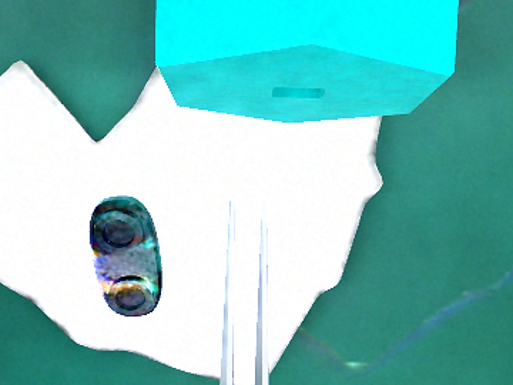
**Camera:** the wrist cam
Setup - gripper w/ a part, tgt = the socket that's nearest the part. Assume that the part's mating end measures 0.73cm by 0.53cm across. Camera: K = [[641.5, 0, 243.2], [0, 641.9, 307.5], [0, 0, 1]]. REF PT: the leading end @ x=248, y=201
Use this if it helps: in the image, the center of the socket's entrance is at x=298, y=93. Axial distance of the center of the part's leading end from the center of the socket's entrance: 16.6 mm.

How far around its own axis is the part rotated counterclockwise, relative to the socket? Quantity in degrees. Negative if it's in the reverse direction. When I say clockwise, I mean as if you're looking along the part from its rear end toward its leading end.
-14
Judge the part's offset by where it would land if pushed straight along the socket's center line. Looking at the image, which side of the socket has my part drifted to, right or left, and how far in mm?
Left, 7.1 mm
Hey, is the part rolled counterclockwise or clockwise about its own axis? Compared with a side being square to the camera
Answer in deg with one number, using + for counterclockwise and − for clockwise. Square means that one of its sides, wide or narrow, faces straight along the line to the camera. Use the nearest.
-13
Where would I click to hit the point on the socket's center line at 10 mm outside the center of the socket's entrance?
x=295, y=159
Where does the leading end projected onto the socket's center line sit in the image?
x=293, y=202
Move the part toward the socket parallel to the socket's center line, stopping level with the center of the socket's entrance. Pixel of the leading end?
x=251, y=92
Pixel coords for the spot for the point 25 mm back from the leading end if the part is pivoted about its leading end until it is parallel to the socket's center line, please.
x=243, y=359
